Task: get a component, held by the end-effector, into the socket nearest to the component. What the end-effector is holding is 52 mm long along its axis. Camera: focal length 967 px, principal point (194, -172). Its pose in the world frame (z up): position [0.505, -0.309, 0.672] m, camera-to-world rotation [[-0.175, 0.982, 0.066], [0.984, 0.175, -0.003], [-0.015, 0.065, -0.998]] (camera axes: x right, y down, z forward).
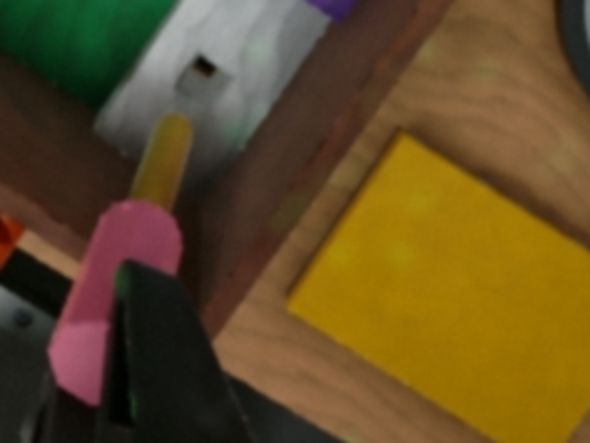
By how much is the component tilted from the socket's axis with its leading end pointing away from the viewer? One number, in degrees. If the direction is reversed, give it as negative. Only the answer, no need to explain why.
-11
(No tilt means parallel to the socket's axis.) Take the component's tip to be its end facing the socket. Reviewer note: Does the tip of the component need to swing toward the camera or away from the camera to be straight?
The tip needs to swing 11° away from the camera.
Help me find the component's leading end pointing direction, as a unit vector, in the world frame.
[-0.20, 0.11, -0.97]
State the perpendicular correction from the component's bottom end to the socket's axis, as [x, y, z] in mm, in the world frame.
[0.0, 4.6, 0.0]
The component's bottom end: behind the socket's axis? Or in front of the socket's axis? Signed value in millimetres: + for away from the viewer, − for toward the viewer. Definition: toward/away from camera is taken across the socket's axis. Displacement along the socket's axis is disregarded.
-0.6
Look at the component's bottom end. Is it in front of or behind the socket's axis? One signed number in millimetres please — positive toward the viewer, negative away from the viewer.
0.6
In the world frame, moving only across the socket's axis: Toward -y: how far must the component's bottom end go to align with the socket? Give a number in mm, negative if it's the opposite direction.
-4.6
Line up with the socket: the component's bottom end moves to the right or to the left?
right
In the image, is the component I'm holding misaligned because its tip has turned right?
Yes
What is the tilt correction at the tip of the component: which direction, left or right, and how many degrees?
Left, 8°
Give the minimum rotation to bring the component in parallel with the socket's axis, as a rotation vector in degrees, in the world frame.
[-6, -11, 0]
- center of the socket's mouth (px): (205, 82)
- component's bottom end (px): (177, 121)
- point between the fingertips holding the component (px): (104, 298)
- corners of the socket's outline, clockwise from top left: (199, 51), (235, 76), (210, 112), (174, 87)
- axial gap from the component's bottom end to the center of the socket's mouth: 21.9 mm
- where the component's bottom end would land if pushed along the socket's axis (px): (180, 77)
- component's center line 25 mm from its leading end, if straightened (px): (171, 187)
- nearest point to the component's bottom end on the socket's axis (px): (204, 125)
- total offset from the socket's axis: 4.6 mm
